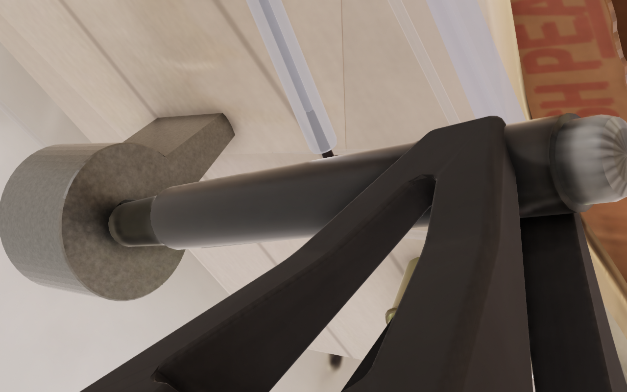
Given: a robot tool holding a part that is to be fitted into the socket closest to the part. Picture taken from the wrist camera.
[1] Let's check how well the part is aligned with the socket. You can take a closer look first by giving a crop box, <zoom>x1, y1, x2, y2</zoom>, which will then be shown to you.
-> <zoom>60, 160, 260, 360</zoom>
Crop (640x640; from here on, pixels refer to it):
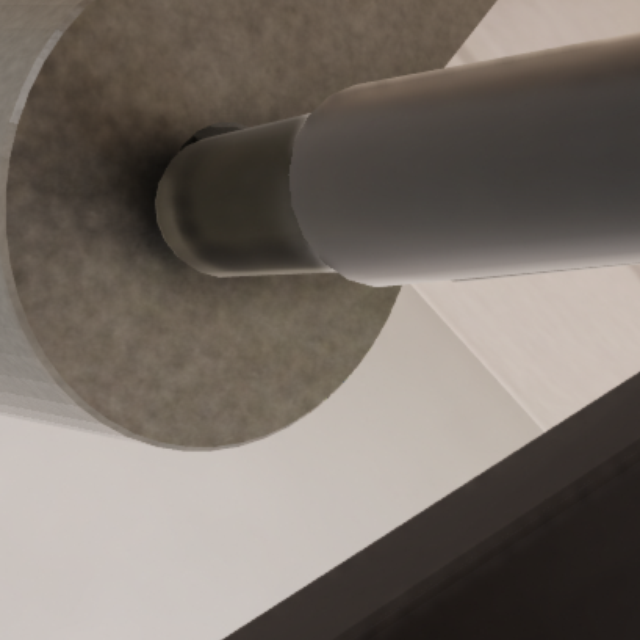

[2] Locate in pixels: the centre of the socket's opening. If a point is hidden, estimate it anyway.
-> (228, 197)

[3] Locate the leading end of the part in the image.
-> (207, 209)

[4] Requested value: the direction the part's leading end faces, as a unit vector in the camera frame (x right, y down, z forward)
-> [-0.64, 0.09, 0.77]

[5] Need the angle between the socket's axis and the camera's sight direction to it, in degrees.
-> 37°

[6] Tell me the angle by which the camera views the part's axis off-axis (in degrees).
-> 26°

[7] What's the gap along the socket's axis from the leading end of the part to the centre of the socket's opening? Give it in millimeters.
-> 1.5 mm

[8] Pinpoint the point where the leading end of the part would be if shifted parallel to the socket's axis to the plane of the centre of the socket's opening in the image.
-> (197, 208)

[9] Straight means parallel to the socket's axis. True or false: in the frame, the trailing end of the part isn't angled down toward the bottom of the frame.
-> True

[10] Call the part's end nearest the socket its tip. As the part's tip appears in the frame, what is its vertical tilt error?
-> Tip tilted down

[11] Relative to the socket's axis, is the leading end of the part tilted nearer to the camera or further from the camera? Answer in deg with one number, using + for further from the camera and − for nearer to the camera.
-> +11

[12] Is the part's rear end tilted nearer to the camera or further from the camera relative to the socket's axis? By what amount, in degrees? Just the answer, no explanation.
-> Nearer, 11°

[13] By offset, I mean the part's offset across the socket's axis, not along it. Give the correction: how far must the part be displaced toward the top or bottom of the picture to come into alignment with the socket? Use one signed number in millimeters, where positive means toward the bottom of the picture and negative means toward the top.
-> -1.3 mm

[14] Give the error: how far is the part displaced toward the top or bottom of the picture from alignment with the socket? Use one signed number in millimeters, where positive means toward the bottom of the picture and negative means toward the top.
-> +1.3 mm

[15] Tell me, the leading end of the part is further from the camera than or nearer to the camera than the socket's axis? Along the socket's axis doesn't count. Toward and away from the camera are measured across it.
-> Nearer

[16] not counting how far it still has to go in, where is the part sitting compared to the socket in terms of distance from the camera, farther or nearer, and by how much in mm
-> nearer, 3.3 mm

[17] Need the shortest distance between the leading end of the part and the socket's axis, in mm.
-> 3.6 mm
